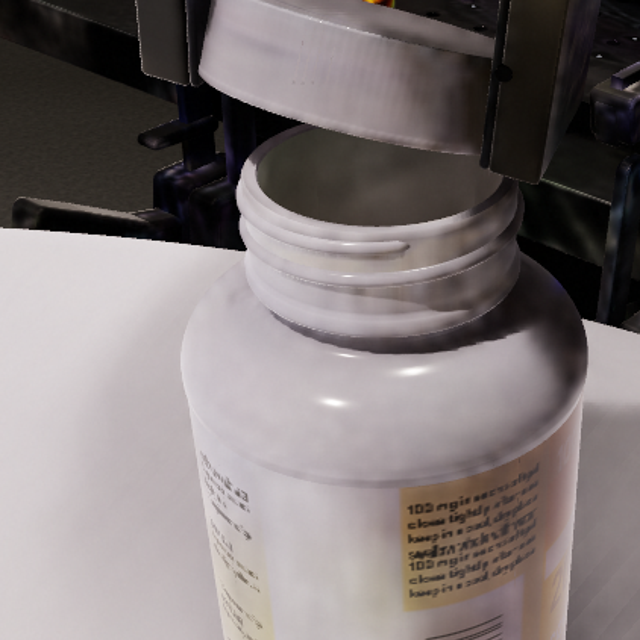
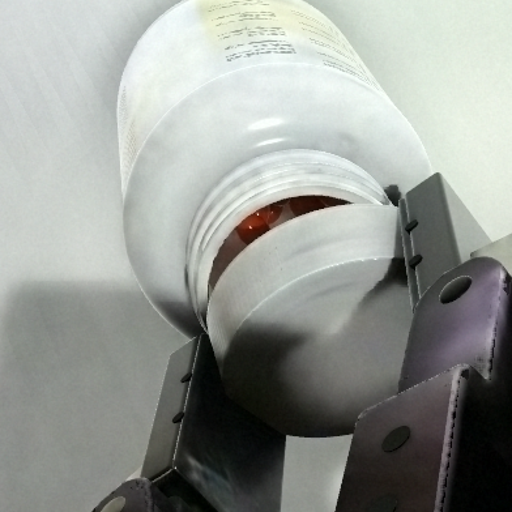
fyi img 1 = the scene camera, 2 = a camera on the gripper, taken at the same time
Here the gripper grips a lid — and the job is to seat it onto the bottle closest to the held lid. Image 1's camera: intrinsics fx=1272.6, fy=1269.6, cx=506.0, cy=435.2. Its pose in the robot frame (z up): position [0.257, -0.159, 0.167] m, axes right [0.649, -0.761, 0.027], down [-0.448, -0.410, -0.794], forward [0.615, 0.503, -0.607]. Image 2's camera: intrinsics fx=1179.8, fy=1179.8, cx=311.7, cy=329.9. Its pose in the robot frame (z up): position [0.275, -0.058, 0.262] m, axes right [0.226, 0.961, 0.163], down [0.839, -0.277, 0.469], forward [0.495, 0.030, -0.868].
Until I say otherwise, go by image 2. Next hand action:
Tilt the lid's rear end 20° to the near side, pivoting on its leading end. Shift the lid 3.4 mm left. Then guide it straight on.
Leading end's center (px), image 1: [359, 108]
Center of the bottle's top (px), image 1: [380, 167]
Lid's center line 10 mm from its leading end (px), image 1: [376, 27]
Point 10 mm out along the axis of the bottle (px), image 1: [378, 92]
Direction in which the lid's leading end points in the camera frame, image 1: [-0.24, 0.90, 0.36]
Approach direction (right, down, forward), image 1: [-0.03, 0.79, 0.61]
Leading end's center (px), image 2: [335, 301]
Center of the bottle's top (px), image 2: [306, 287]
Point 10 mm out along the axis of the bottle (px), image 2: [317, 316]
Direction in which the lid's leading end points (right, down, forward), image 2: [-0.23, -0.72, 0.65]
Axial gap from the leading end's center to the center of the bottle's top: 7.0 mm
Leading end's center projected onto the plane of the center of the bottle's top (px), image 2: [327, 282]
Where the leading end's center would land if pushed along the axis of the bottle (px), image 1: [362, 159]
